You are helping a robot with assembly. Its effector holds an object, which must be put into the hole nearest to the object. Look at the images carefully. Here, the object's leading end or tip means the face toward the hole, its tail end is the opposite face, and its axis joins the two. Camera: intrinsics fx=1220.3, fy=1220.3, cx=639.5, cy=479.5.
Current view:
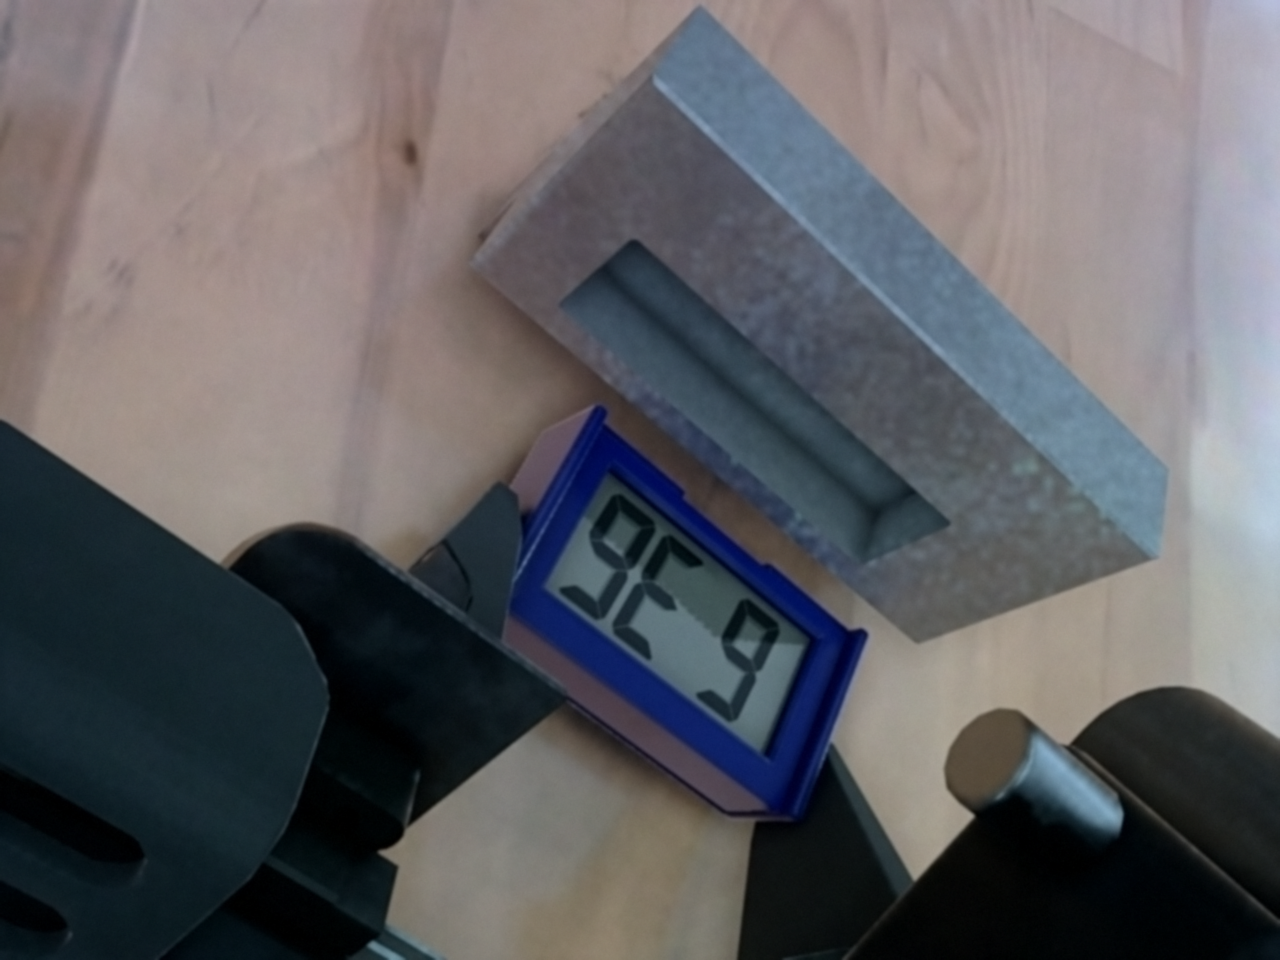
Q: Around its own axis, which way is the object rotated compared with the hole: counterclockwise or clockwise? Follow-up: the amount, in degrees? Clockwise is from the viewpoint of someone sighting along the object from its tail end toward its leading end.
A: Clockwise, 3 degrees
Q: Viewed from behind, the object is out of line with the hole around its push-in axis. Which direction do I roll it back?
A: Counterclockwise
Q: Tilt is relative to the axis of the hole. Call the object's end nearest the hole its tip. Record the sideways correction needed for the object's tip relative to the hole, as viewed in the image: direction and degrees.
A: Left, 2°
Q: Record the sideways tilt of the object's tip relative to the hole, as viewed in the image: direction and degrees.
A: Right, 2°
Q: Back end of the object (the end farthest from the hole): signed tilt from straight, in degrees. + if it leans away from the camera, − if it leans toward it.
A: 9°
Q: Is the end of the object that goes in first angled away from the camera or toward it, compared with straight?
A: toward
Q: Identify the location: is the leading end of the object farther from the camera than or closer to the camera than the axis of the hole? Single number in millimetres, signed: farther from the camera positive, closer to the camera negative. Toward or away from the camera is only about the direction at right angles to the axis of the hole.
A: 25.9
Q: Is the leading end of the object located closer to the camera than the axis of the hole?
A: No
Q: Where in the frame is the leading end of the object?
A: (711, 533)
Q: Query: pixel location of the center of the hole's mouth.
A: (757, 415)
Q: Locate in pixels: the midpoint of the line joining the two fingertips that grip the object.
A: (646, 641)
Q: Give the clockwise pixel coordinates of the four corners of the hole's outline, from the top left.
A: (556, 305), (633, 236), (953, 524), (859, 565)
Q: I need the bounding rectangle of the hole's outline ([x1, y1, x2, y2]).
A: [556, 236, 953, 565]
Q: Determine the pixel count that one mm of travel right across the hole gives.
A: 6.9
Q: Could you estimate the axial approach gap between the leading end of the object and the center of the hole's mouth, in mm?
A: 3.2 mm
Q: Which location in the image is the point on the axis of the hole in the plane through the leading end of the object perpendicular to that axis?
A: (750, 430)
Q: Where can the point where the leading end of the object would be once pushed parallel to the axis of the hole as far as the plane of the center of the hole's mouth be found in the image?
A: (717, 518)
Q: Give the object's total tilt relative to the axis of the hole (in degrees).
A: 9 degrees
